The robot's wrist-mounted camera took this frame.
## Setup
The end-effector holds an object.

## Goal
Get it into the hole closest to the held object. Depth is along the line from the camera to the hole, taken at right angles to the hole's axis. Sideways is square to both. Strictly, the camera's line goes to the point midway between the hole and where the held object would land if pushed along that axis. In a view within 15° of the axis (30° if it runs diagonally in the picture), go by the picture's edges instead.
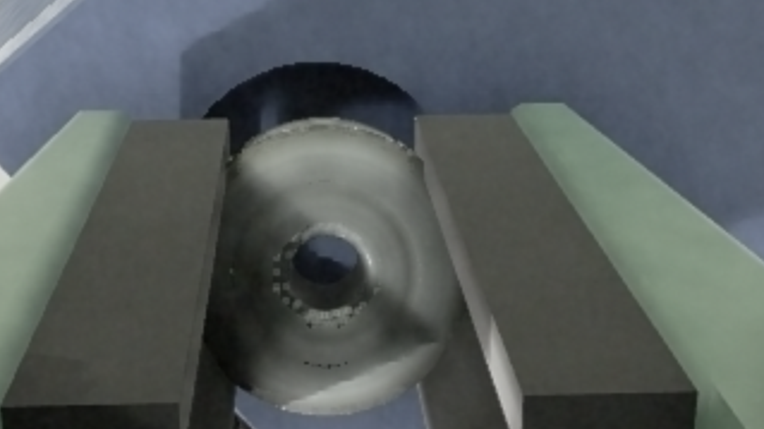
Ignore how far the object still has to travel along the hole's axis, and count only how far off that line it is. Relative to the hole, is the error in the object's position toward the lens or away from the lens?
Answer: Away from the lens
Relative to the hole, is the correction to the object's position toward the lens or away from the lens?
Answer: Toward the lens
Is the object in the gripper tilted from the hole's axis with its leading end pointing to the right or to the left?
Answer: Right
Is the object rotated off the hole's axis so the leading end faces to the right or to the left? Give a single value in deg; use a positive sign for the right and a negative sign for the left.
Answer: 2
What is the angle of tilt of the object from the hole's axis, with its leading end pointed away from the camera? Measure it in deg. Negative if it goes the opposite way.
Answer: 11
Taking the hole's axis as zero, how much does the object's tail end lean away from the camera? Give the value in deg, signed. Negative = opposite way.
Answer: -11
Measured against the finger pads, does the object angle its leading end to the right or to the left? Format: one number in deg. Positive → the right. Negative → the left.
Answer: 0
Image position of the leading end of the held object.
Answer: (324, 250)
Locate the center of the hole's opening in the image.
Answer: (315, 203)
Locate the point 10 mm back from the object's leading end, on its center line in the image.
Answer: (326, 270)
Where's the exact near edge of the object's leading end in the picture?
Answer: (276, 125)
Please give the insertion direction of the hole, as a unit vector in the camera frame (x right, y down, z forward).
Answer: [-0.12, -0.33, 0.94]
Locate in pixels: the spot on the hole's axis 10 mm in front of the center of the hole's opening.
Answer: (329, 238)
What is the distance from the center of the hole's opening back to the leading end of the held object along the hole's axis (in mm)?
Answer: 7.1 mm
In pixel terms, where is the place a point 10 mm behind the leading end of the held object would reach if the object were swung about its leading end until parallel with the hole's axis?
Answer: (339, 291)
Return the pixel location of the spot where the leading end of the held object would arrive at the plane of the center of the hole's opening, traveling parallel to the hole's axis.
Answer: (314, 224)
